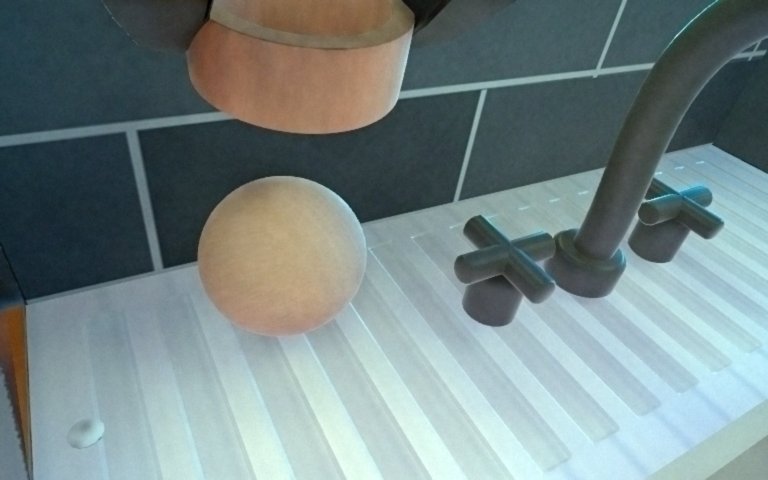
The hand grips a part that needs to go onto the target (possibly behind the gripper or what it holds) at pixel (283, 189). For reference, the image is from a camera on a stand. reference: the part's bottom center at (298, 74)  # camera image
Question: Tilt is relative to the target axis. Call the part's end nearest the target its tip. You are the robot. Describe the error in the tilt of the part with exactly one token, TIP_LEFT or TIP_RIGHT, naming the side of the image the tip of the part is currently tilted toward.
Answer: TIP_LEFT

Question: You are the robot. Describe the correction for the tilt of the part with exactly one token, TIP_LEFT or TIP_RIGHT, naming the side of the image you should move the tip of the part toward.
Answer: TIP_RIGHT

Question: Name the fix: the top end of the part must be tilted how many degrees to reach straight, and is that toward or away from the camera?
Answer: 7 degrees away from the camera

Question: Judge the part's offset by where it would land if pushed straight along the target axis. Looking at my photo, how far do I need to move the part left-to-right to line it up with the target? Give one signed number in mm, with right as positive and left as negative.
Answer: -2.9 mm

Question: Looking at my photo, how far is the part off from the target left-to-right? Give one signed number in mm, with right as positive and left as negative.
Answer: +2.9 mm

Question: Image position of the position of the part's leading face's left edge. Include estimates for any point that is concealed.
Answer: (189, 63)

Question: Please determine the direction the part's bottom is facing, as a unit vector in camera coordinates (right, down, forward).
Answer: [-0.17, 0.70, 0.70]

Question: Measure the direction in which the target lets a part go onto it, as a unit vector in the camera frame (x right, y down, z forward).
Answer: [-0.12, 0.78, 0.62]

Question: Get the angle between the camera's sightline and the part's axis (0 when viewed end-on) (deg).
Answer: 62

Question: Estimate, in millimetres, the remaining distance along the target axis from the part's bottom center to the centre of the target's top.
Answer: 28.1 mm

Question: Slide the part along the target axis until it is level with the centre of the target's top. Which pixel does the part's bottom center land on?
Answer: (295, 192)

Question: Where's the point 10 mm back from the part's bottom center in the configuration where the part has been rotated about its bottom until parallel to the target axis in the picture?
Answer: (299, 22)
